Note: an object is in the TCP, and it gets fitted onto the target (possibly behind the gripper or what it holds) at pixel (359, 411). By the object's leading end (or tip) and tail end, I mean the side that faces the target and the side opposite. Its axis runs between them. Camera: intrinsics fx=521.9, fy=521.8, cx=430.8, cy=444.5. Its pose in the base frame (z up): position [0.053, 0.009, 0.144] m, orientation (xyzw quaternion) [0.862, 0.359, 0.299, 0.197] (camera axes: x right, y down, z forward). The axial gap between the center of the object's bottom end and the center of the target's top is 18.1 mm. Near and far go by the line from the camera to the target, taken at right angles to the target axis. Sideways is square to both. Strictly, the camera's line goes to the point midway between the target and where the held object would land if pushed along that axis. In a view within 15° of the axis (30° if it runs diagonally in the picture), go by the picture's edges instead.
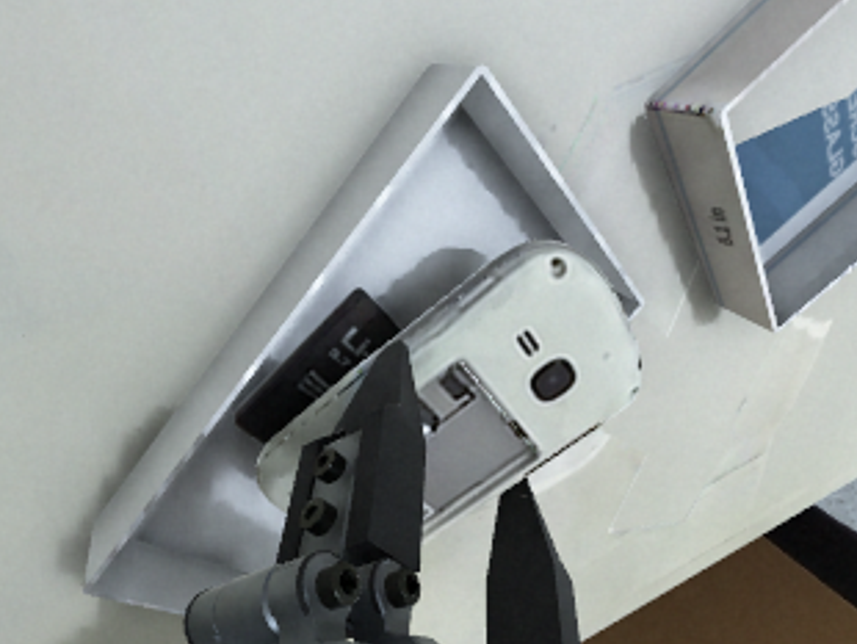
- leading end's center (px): (447, 408)
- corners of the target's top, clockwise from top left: (230, 426), (368, 291), (468, 399), (353, 504)
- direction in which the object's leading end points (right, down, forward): [-0.25, -0.62, 0.75]
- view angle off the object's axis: 39°
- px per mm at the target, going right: 3.3
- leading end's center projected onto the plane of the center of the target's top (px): (424, 379)
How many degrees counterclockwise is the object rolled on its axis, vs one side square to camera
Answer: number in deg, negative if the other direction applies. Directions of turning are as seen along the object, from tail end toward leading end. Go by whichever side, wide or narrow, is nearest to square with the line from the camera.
+14
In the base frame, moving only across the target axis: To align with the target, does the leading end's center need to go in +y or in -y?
-y
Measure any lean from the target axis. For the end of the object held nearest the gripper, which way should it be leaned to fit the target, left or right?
right
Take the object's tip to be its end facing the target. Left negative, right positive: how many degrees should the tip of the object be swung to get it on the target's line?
-8°
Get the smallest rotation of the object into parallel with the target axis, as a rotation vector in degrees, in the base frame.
[-8, 2, 0]
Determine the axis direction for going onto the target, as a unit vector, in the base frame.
[0.00, 0.00, -1.00]
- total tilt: 8°
